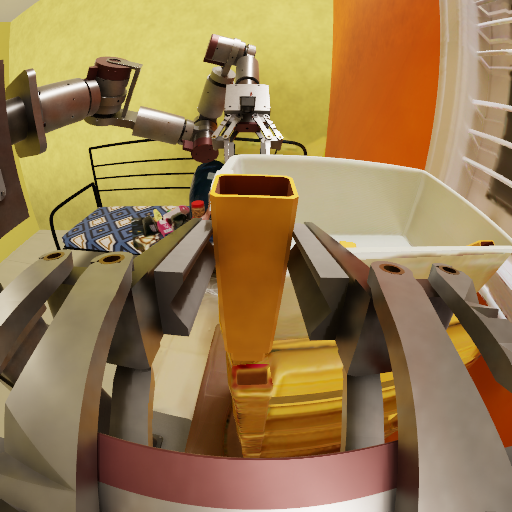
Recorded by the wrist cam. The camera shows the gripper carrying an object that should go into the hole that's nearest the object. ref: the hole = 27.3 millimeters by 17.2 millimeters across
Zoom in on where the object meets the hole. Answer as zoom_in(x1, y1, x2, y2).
zoom_in(140, 240, 330, 430)
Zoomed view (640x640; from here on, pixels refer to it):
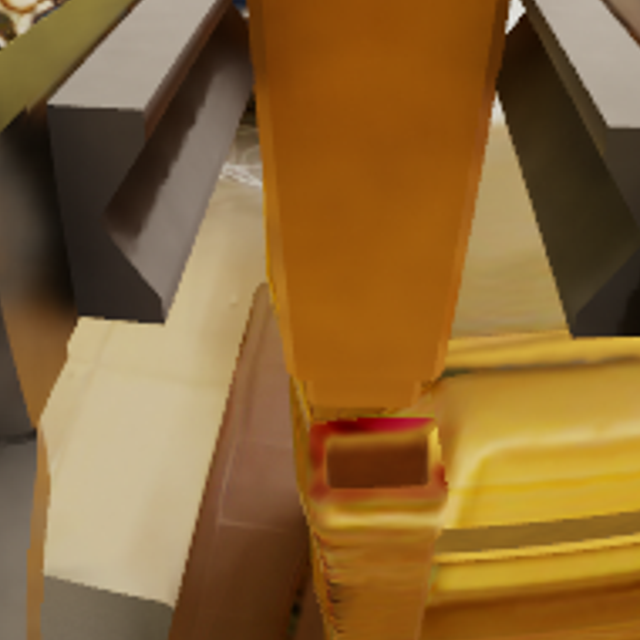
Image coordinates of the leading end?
(363,377)
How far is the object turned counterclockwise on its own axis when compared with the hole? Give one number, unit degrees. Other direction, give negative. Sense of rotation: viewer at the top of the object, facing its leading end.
-2
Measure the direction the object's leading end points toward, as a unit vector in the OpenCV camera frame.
[-0.04, 0.75, 0.66]
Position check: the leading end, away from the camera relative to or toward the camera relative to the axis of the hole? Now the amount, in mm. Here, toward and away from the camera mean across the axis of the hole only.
6.7 mm away
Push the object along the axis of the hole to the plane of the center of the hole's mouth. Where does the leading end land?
(363,438)
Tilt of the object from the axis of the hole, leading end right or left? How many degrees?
1° left
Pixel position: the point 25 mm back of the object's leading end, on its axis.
(365,325)
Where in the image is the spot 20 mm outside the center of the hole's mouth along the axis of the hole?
(377,422)
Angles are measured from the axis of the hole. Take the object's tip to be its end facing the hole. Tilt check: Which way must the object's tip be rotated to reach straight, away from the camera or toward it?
The tip must be rotated 7° toward the camera.
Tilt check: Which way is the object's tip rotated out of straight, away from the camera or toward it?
The tip is rotated 7° away from the camera.
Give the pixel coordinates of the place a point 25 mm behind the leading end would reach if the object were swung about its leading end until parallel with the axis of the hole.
(362,313)
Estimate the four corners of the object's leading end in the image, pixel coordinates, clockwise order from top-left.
(310,347), (416,349), (418,407), (307,405)
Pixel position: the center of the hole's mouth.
(377,460)
